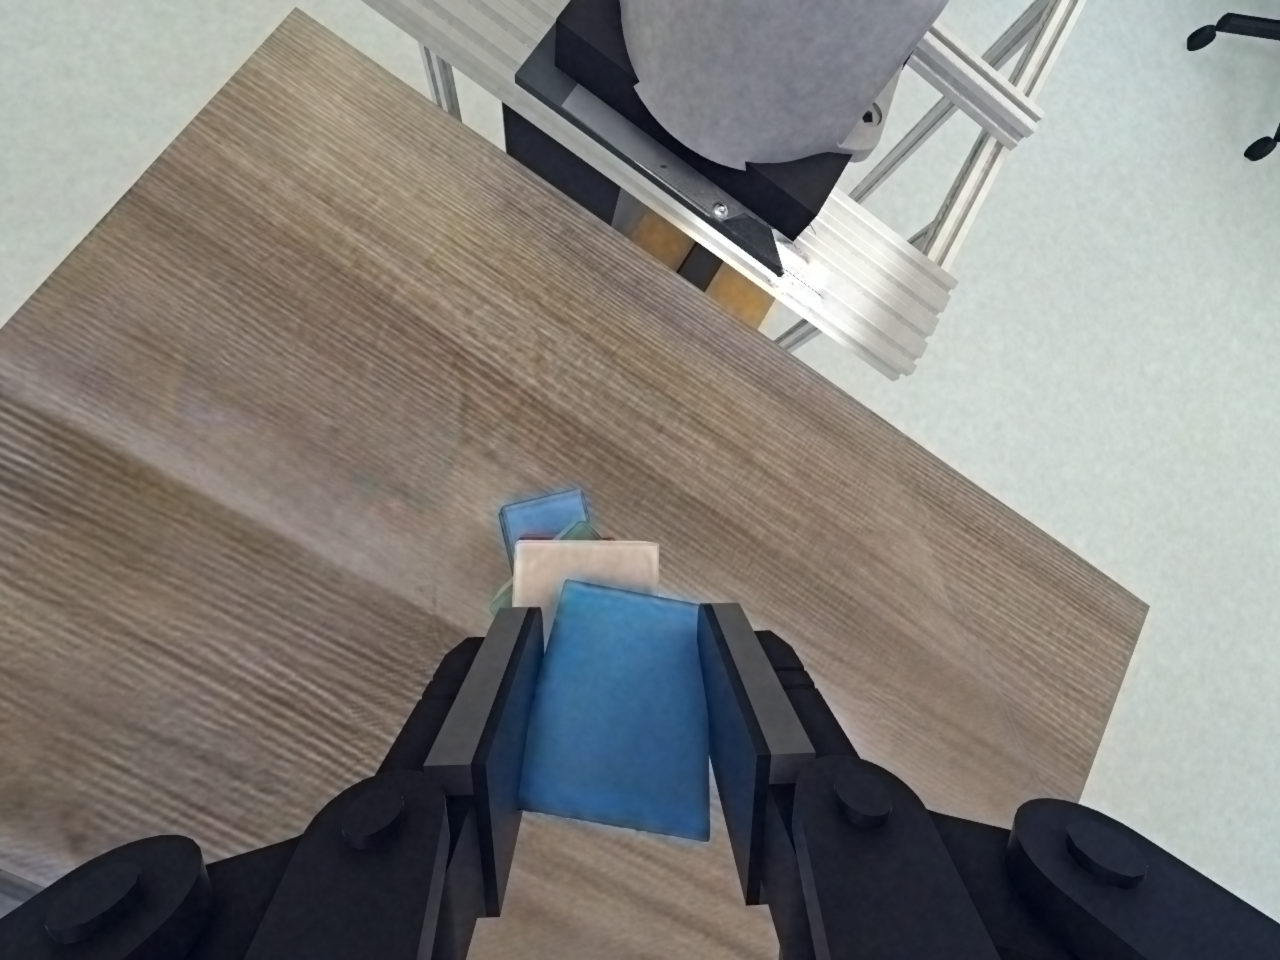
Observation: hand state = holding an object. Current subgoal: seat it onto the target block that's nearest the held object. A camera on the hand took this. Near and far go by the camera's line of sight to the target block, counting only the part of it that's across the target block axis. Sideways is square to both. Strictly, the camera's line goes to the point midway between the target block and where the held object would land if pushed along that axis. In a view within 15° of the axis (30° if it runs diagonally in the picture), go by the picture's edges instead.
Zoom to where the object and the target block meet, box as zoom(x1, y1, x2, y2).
zoom(410, 370, 820, 780)
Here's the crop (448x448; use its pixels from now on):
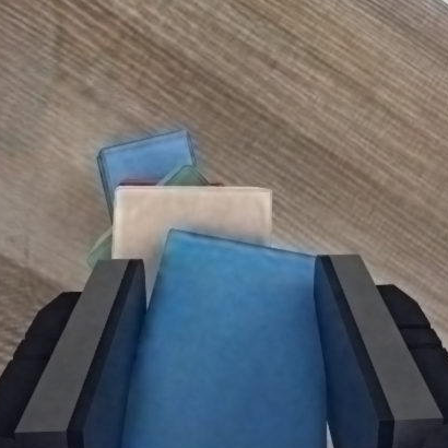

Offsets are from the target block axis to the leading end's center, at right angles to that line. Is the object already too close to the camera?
No

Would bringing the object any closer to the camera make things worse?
No

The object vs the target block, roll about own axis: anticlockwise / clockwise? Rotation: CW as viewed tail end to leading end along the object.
clockwise

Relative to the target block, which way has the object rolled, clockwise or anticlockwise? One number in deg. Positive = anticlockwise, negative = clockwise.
-10

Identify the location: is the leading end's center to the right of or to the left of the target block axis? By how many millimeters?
1.4 mm right

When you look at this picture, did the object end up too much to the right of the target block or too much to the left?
right

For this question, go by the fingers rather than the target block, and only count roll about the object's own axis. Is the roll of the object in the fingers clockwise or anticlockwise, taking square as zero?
clockwise
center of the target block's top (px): (193, 265)
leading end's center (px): (233, 319)
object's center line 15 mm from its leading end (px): (234, 348)
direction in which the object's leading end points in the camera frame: [-0.05, 0.07, 1.00]
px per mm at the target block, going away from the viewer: 5.2
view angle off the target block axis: 12°

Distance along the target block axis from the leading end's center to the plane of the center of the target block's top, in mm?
Unclear when looking along the axis: about 0 to 8 mm. A look from the side would help.
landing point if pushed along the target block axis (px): (229, 313)
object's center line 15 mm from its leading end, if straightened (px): (249, 346)
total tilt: 9°
